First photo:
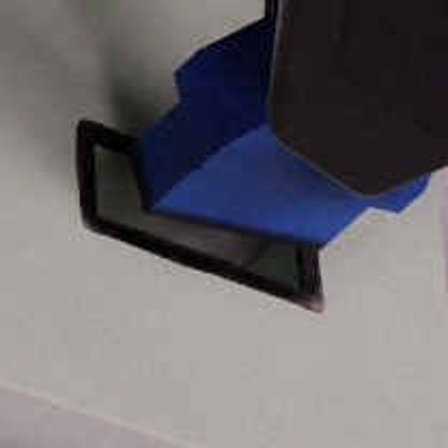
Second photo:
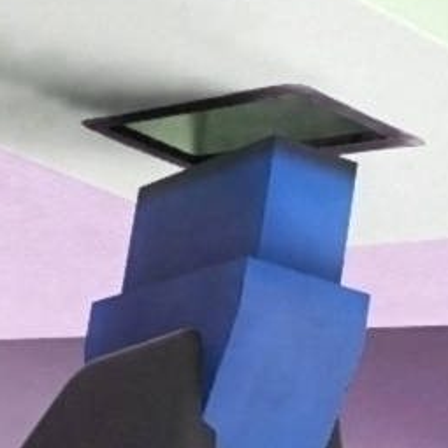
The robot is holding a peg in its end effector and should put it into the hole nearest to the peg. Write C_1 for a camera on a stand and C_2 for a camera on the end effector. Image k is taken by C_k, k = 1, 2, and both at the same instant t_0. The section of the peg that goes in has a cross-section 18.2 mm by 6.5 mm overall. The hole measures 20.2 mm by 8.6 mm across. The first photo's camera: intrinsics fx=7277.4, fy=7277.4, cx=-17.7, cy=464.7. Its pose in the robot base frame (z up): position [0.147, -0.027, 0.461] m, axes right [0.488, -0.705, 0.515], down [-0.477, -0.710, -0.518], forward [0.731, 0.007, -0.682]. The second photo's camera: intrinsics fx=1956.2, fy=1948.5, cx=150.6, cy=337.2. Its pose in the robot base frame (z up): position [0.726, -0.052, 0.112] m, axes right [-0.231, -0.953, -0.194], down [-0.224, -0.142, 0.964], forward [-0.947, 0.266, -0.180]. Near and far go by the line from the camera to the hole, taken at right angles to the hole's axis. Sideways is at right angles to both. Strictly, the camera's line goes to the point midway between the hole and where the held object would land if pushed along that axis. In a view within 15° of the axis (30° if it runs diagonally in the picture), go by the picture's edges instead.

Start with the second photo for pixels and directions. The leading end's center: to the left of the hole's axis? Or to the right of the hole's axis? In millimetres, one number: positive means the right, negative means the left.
0.6
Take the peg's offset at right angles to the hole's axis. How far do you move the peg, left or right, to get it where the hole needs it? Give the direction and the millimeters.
0.6 mm left
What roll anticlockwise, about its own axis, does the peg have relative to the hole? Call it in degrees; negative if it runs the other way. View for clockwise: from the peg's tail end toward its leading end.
11
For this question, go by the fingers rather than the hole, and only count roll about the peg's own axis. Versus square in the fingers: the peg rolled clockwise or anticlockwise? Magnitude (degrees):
anticlockwise, 14°
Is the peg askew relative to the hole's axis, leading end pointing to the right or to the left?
left
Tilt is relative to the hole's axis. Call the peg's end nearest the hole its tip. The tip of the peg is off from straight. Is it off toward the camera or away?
away
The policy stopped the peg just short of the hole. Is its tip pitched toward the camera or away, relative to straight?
Its tip is pitched away from the camera.
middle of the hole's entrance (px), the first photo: [199, 214]
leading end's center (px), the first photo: [224, 199]
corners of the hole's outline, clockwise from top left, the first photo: [92, 135], [299, 210], [305, 292], [96, 218]
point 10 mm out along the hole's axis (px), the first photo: [265, 147]
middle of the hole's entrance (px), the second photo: [242, 132]
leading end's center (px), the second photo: [243, 175]
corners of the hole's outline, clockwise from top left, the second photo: [103, 127], [300, 94], [393, 138], [193, 165]
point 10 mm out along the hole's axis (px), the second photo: [214, 273]
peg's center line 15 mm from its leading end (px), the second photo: [209, 389]
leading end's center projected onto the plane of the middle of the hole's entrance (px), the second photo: [251, 133]
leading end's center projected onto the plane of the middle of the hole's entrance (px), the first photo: [204, 219]
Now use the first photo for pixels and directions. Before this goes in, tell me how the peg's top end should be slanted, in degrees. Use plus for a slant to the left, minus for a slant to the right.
+3°
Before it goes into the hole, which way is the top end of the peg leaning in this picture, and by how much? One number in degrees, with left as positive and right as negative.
-3°
